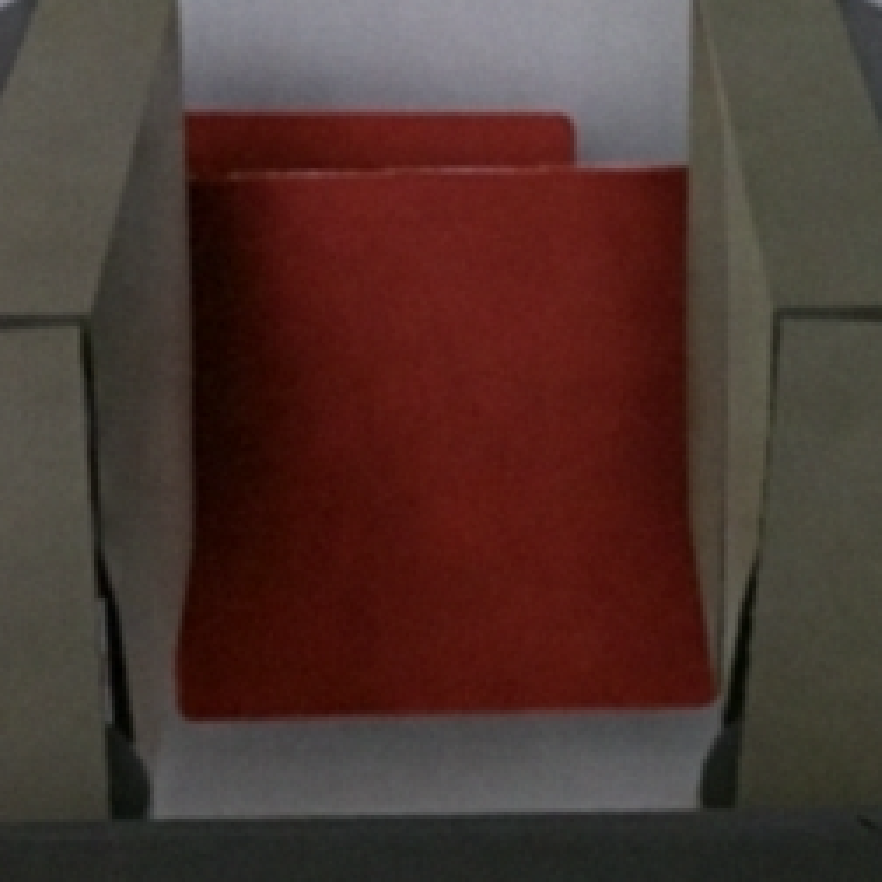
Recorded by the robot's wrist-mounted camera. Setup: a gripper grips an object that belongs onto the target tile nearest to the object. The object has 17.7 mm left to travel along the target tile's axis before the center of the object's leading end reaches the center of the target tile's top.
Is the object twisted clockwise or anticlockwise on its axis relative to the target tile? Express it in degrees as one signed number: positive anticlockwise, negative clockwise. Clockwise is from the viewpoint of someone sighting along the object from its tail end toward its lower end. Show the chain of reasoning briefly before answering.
Across its lower end, its midline runs from [177, 442] to [708, 429]
Matched to the target tile, that would run from [177, 435] to [708, 436]
So it's rolled about 2° anticlockwise
Final answer: 2
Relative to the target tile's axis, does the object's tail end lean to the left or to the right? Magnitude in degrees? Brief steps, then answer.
Lower end at [443, 436]
10 mm back along its center line: [442, 459]
If it were straight, that would be at [444, 433]
The difference has a component of 1.8 px to the left
At about 22.13 px/mm, that's 1.8 / 22.13 = 0.1 mm
Its tail end leans asin(0.1 / 10) = 1° that way, so its lower end points to the right
Final answer: 1° left
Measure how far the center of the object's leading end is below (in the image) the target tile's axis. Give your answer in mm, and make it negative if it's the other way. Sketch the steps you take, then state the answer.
Lower end at [443, 436], target tile at [338, 347]
Gap along the axis ≈ 17.7 mm
Pushed straight on, it lands at [443, 440]
Its miss has a component of 92.9 px toward the bottom of the picture
Scale that way ≈ 18.72 px/mm
Offset = 92.9 / 18.72 = 5.0 mm
Final answer: 5.0
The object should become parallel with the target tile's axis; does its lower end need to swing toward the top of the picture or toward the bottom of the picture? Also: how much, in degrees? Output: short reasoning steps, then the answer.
Lower end at [443, 436]
10 mm back along its center line: [442, 459]
If it were straight, that would be at [444, 433]
The difference has a component of 26.7 px toward the bottom of the picture
At about 22.42 px/mm, that's 26.7 / 22.42 = 1.2 mm
Its tail end leans asin(1.2 / 10) = 7° that way, so its lower end points toward the top of the picture
Final answer: 7° down
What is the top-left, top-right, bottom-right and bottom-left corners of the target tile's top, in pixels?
[104, 107], [578, 110], [578, 592], [91, 592]
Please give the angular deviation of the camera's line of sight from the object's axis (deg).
6
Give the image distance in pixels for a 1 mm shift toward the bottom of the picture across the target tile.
18.6
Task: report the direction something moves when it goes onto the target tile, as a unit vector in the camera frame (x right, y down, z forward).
[-0.04, 0.17, 0.98]
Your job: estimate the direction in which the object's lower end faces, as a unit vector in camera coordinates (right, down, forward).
[-0.03, 0.05, 1.00]
